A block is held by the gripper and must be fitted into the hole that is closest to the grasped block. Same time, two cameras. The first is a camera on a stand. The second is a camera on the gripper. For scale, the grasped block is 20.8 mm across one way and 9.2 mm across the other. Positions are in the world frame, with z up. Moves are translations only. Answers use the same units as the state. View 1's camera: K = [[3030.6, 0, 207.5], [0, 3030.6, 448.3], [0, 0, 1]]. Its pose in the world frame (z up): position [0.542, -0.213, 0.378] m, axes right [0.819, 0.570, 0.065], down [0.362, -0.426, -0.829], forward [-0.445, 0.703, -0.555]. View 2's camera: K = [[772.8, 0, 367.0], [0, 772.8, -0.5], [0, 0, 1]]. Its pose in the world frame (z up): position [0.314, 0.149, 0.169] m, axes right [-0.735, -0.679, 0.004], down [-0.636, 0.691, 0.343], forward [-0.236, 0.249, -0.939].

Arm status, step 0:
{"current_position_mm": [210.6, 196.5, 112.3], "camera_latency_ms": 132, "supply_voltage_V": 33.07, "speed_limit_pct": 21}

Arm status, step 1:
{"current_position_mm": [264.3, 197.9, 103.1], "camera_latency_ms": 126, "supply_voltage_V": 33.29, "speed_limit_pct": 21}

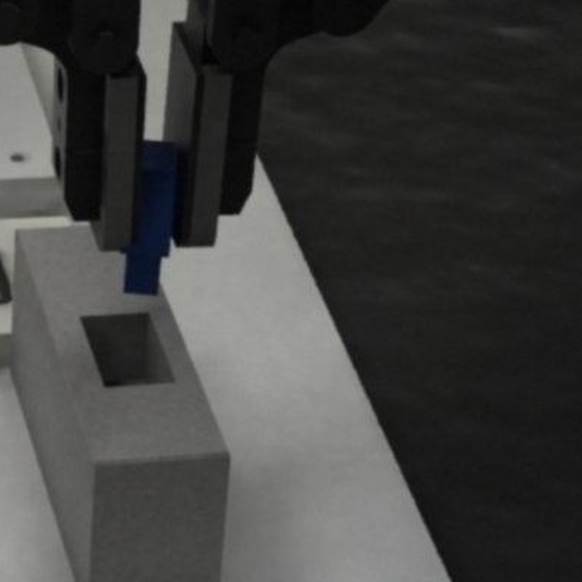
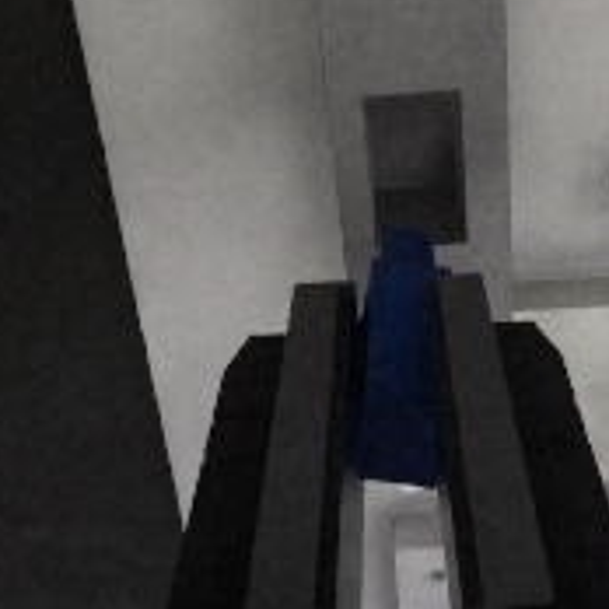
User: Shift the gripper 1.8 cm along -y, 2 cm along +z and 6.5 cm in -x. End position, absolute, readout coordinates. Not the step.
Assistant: [199.3, 179.9, 123.1]
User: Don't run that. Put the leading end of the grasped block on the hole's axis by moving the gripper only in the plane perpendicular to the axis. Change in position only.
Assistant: [4.1, -9.4, 0.0]
